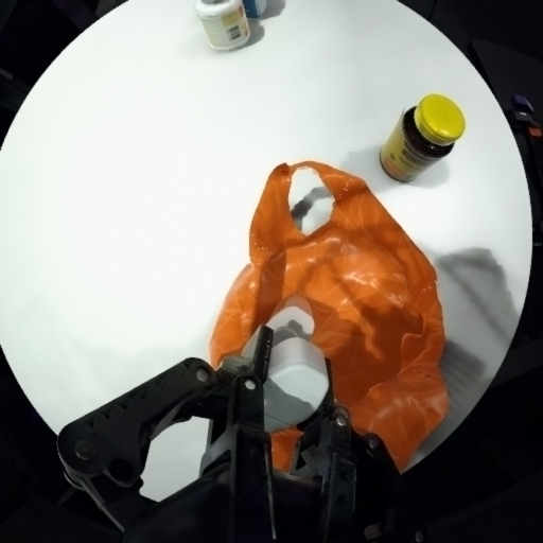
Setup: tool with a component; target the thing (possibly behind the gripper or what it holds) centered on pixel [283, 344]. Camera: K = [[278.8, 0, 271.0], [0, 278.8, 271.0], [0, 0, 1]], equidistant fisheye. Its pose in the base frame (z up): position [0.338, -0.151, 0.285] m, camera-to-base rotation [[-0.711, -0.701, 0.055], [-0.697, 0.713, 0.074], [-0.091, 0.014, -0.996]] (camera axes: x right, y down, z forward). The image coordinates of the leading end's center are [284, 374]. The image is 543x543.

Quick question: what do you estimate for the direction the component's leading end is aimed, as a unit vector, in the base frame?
[0.25, -0.19, -0.95]

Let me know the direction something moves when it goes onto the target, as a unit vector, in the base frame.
[0.00, 0.00, -1.00]

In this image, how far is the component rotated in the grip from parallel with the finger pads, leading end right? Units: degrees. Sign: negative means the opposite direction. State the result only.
0

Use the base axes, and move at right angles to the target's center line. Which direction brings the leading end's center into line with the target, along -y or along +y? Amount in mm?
-y, 2 mm

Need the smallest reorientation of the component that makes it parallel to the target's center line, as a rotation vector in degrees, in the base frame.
[11, 14, 0]

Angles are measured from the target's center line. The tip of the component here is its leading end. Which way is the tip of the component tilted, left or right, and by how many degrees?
Left, 5 degrees

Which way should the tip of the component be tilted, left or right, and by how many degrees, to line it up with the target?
Right, 5 degrees

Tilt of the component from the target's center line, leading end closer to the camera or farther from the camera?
closer

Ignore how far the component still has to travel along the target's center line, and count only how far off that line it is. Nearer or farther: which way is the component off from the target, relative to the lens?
Farther

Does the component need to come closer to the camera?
Yes.
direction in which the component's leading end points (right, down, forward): [0.05, -0.32, 0.94]
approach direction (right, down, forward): [0.09, -0.01, 1.00]
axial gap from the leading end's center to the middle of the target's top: 37 mm
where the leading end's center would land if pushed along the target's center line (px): [286, 352]
